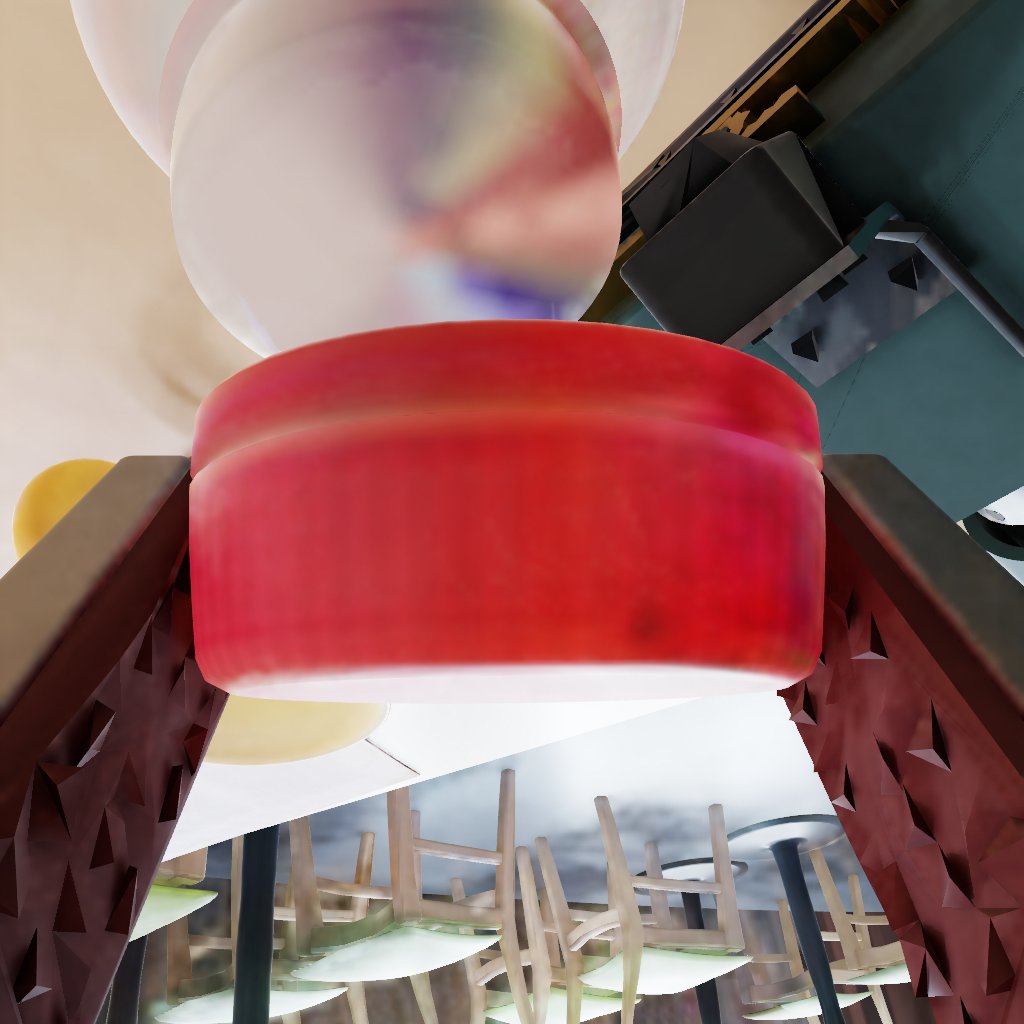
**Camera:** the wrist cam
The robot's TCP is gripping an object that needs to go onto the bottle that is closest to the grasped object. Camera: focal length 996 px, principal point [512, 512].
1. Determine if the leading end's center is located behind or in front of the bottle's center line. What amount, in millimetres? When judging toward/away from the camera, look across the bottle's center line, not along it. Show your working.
Leading end at [506, 439], bottle at [404, 244]
Gap along the axis ≈ 21.0 mm
Pushed straight on, it lands at [479, 240]
Its miss has a component of 3.1 px away from the viewer
Scale that way ≈ 9.9 px/mm
Offset = 3.1 / 9.9 = 0.3 mm
Answer: Behind, 0.3 mm

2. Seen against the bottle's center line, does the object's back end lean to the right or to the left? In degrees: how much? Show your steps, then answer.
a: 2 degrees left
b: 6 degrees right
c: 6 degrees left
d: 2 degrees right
Leading end at [506, 439]
10 mm back along its center line: [508, 583]
If it were straight, that would be at [523, 561]
The difference has a component of 15.1 px to the left
At about 15.36 px/mm, that's 15.1 / 15.36 = 1.0 mm
Its back end leans asin(1.0 / 10) = 6° that way, so its leading end points to the right
Answer: c

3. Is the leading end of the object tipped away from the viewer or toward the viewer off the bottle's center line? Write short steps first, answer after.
If it were straight, the object would be seen about 51° from end-on
It's seen about 73° from end-on
Its back end leans 73 - 51 = 22° away from the viewer, so its leading end points toward the viewer
Answer: Toward
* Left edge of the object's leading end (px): [206, 441]
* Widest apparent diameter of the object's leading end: 620 px
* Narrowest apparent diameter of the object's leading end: 192 px
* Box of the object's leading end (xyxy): [195, 315, 815, 508]
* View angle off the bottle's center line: 39 degrees
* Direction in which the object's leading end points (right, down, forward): [-0.01, -0.97, 0.23]
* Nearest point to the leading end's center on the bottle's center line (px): [418, 445]
